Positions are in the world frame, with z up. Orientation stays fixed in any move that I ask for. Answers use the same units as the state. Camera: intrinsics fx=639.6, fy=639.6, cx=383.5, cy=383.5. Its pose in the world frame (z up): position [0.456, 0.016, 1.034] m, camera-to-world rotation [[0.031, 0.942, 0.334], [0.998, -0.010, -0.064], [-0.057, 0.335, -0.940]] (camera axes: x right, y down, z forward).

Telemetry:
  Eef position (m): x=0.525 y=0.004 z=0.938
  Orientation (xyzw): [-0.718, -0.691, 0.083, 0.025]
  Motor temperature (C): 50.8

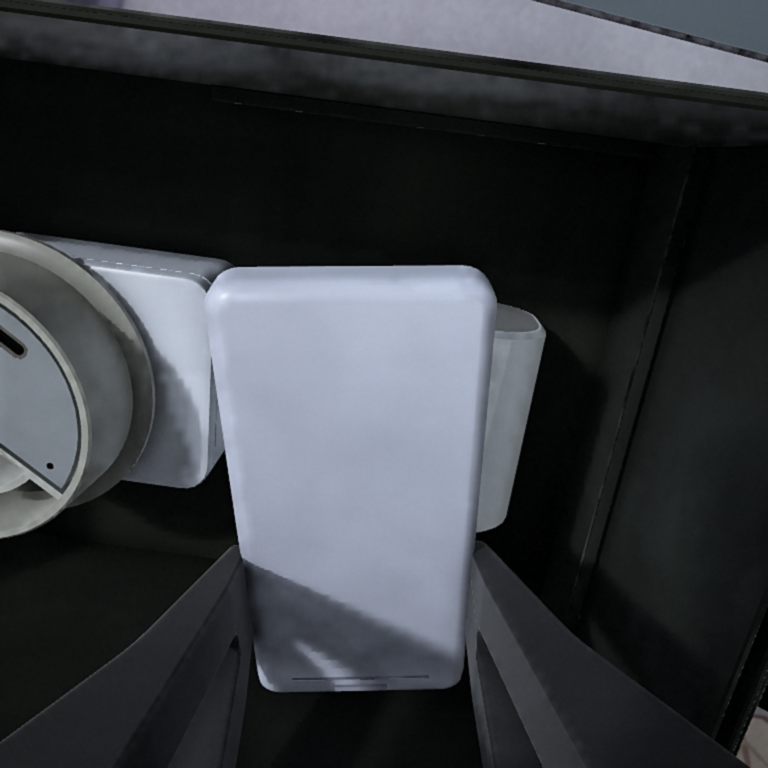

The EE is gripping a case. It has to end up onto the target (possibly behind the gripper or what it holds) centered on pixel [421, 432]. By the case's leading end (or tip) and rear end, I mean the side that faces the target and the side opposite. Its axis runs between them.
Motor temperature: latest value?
50.8 C
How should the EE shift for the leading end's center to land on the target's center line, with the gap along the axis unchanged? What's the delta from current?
x=-0.005 y=0.011 z=0.000
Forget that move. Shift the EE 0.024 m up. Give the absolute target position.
x=0.525 y=0.004 z=0.962
